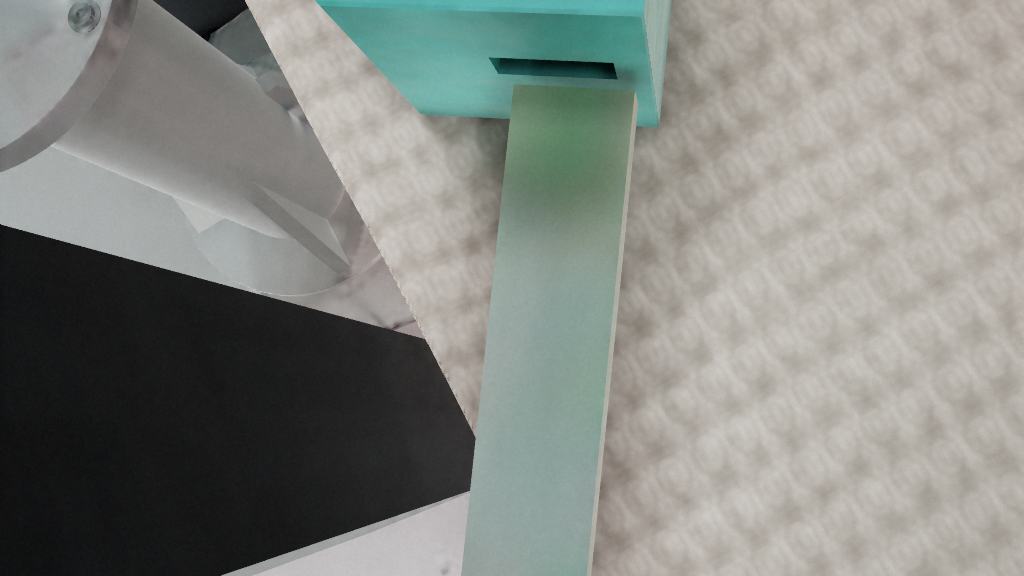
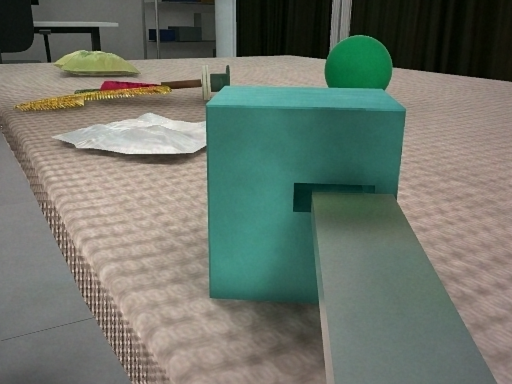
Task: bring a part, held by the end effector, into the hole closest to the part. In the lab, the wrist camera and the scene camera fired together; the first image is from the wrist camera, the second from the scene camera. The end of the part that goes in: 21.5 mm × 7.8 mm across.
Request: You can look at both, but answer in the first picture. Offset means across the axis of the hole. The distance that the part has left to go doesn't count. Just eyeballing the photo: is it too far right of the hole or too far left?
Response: It's too far right.
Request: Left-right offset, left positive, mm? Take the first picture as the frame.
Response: -4.5 mm
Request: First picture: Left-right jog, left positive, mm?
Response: 4.5 mm
